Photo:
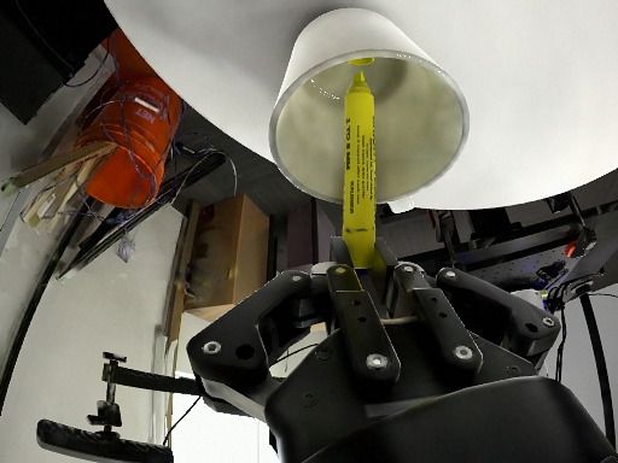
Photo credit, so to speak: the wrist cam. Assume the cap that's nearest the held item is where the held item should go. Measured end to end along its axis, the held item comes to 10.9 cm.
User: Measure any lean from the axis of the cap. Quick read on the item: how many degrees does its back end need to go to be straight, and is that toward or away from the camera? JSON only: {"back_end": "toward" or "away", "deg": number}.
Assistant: {"back_end": "away", "deg": 2}

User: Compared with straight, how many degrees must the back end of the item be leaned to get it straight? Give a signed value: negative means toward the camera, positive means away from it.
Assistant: +2°

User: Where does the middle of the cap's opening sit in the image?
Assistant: x=359, y=59

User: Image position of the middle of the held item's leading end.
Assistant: x=359, y=71

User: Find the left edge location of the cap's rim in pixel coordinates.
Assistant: x=346, y=59

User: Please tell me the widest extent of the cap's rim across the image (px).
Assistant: 26

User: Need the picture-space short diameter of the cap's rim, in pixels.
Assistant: 11

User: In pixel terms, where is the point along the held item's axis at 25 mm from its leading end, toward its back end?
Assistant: x=360, y=112

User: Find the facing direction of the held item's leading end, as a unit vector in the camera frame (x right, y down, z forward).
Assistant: [0.01, -1.00, -0.08]

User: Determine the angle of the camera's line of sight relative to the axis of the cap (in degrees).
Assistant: 65

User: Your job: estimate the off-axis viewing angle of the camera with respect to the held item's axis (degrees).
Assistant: 65

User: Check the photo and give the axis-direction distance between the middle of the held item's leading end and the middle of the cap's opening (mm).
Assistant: 7

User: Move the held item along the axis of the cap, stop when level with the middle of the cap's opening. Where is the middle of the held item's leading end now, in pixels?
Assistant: x=358, y=61
